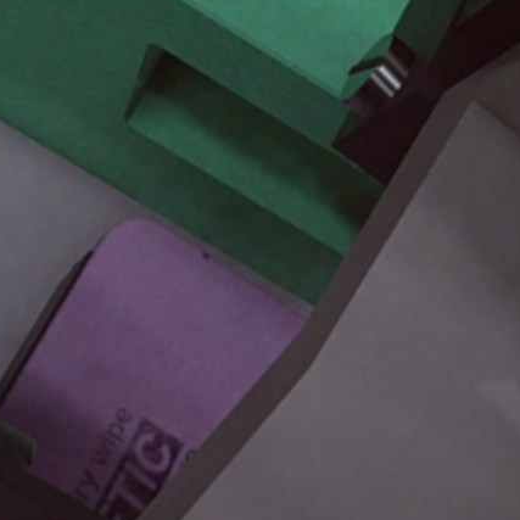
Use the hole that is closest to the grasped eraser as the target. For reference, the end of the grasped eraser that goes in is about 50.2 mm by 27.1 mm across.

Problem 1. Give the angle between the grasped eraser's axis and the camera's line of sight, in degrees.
68
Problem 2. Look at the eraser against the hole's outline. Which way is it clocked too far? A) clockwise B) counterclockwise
A
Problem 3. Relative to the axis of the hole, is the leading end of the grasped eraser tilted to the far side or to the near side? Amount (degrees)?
3 deg to the far side
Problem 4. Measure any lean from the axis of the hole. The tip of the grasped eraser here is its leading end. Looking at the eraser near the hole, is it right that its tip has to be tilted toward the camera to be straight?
Yes
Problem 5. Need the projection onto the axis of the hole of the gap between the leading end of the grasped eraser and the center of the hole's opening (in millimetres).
16.0
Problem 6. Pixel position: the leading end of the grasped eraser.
[216, 285]
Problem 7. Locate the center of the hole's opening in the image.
[269, 166]
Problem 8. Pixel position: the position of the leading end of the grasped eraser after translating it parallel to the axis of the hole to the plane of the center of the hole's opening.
[253, 217]
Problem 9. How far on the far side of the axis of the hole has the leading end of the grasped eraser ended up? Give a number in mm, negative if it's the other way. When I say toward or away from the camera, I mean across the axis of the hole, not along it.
22.9
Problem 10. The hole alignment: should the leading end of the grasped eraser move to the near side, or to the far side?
Near side
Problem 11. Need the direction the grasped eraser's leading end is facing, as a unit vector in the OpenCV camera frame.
[0.43, -0.82, 0.38]
